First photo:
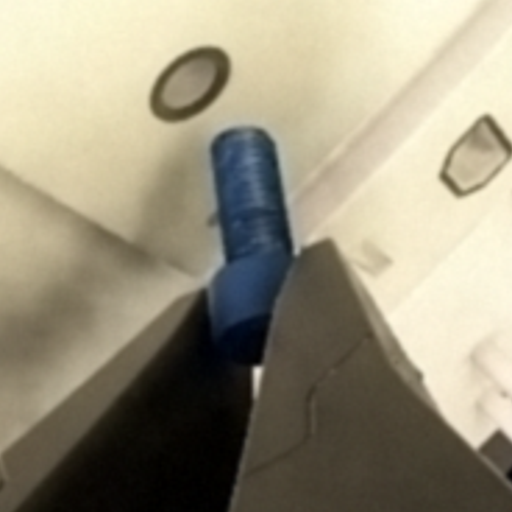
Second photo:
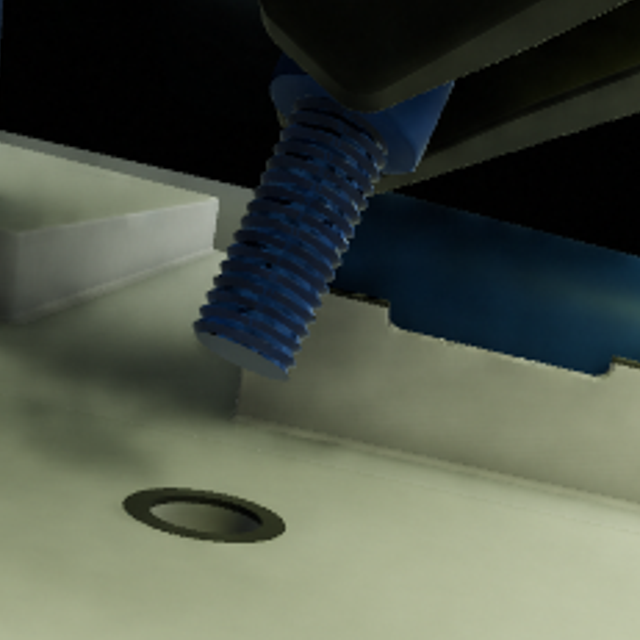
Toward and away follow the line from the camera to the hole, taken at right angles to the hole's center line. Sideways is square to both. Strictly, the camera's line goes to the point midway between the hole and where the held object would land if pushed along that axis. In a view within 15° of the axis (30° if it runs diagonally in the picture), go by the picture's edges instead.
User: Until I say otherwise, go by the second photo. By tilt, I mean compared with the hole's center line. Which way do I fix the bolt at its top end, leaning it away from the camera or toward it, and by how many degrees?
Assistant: Toward the camera, 22.9°

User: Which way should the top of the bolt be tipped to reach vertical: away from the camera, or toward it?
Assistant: toward

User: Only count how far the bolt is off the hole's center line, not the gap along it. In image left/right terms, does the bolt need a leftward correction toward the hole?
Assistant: Yes

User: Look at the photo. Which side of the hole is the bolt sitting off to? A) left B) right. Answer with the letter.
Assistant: B

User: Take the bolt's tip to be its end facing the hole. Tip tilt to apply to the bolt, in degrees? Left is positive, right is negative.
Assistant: -15.0°

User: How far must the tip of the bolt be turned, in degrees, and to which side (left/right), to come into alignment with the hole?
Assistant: 15.0 degrees, right
